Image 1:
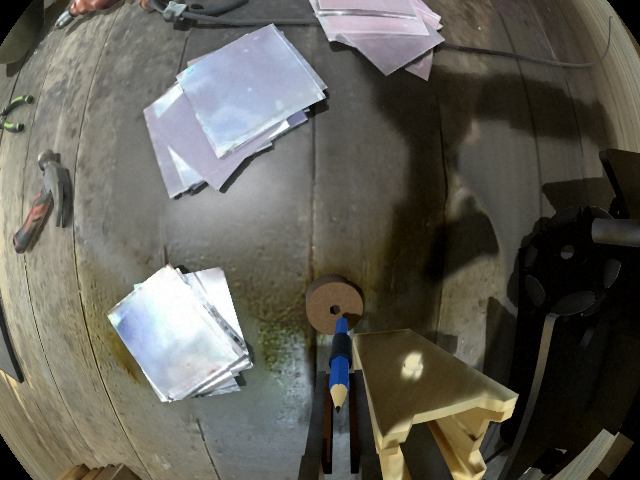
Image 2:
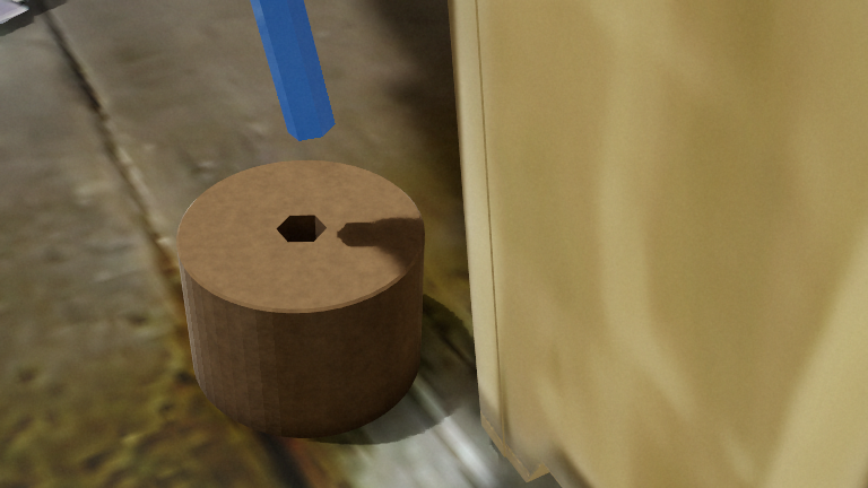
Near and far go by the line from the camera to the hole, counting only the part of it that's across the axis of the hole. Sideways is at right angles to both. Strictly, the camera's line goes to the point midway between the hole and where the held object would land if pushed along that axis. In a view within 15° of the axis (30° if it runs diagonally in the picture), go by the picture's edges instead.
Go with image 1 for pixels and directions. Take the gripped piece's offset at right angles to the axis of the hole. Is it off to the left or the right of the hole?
right
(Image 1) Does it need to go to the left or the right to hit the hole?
left
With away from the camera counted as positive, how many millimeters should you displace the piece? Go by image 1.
-3 mm
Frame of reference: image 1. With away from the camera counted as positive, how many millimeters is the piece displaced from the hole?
3 mm
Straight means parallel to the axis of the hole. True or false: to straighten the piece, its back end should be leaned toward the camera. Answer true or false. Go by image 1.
false
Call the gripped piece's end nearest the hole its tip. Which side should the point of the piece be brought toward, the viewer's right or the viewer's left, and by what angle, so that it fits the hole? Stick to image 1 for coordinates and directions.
The viewer's left, 6°
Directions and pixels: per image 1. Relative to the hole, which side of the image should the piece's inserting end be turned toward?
Left
